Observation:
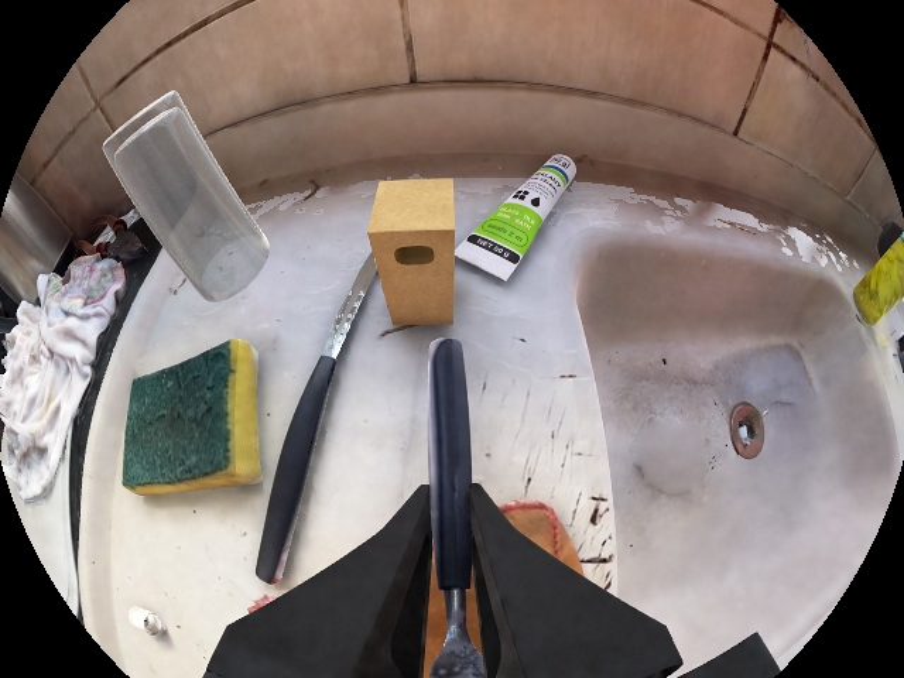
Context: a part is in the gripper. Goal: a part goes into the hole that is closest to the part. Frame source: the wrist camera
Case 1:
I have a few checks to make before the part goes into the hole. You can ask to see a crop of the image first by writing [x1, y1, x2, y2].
[290, 180, 580, 470]
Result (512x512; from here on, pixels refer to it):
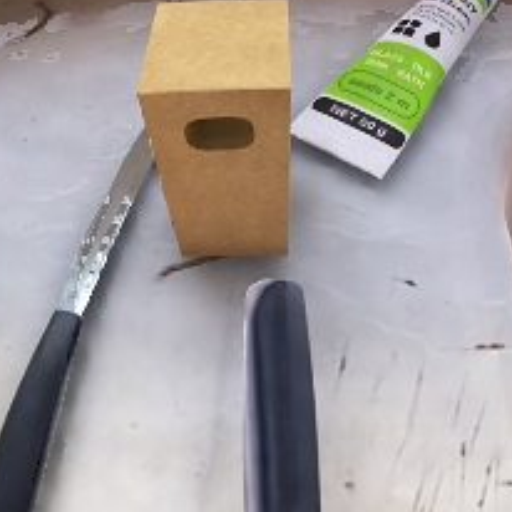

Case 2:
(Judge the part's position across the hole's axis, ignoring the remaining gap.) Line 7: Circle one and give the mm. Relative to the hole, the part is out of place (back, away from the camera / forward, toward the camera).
Back, away from the camera, 12 mm

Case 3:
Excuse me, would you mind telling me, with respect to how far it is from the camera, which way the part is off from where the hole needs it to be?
Too far from the camera

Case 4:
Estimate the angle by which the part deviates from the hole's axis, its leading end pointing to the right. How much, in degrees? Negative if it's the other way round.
-1

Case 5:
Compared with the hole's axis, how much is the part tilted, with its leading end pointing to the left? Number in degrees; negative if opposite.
1

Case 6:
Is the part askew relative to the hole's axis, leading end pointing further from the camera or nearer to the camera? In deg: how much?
1° further

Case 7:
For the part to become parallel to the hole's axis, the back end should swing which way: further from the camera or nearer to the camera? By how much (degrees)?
1° further

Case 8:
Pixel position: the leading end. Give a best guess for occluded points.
(274, 282)

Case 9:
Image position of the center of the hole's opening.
(219, 134)

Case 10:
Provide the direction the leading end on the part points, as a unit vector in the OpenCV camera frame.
[-0.03, -0.87, 0.49]

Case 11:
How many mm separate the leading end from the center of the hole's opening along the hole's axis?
31 mm

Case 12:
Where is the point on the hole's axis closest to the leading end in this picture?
(212, 252)

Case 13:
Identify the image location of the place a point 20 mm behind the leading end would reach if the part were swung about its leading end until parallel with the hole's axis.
(276, 371)

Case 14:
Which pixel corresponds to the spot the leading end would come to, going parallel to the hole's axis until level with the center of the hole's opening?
(273, 169)
